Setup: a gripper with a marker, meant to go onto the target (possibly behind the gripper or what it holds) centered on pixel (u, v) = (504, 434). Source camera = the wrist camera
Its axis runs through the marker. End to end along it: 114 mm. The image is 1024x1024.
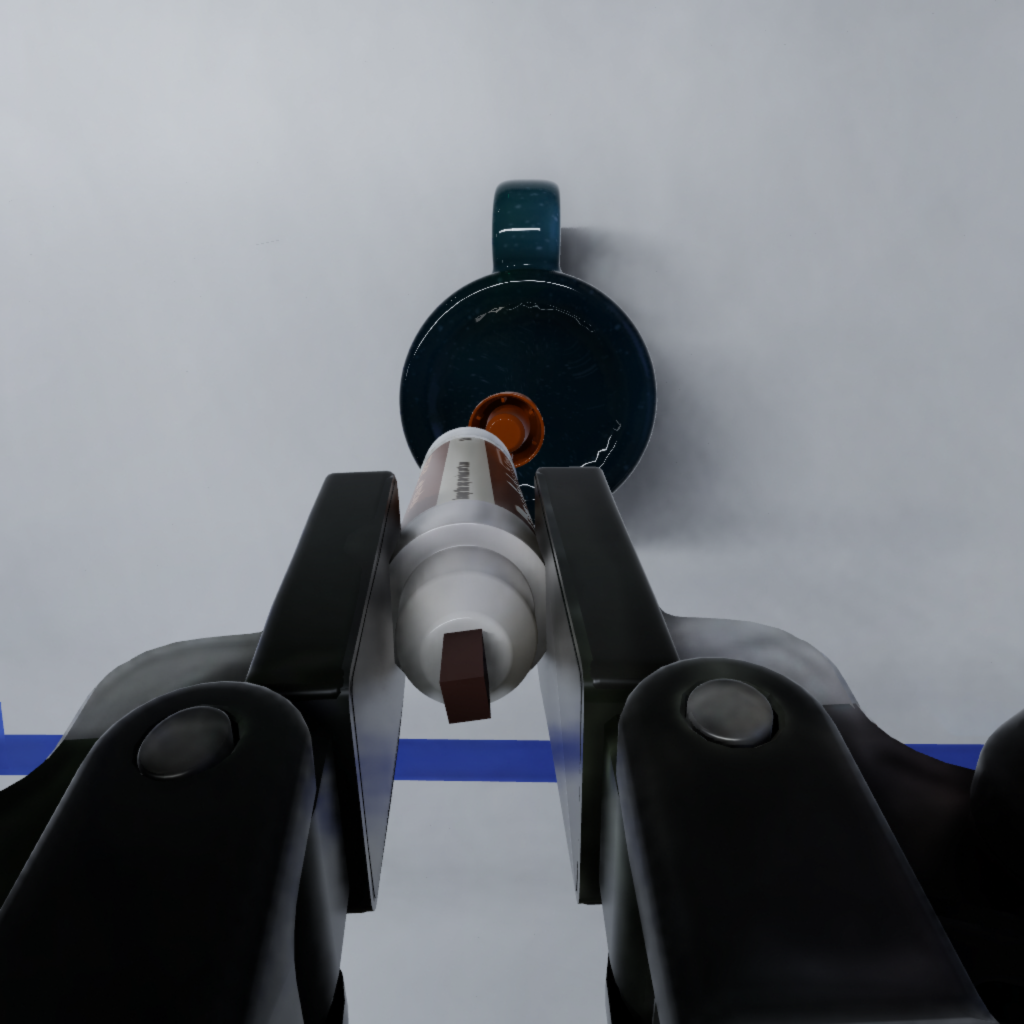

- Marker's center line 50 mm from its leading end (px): [468, 521]
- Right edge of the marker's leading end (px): [513, 471]
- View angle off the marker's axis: 8°
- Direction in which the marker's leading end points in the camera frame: [-0.05, -0.19, 0.98]
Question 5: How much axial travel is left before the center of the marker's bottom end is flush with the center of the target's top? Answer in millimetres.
Unclear from nearly end-on: about 17 to 38 mm. A side view would help.
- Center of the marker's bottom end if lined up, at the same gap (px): [497, 450]
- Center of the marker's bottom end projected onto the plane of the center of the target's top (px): [479, 452]
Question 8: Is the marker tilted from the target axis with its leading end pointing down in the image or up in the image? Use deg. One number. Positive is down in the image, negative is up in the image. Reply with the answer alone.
1
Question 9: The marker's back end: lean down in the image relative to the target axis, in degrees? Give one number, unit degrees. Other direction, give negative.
-1
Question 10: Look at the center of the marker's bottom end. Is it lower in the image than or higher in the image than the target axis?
Lower
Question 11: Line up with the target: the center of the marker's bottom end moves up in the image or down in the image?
Up
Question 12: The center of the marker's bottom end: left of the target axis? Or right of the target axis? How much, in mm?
Left, 6 mm
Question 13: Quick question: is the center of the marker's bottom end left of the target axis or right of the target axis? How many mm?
Left, 6 mm
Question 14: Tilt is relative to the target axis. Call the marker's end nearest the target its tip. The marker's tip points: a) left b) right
a
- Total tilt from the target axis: 6°
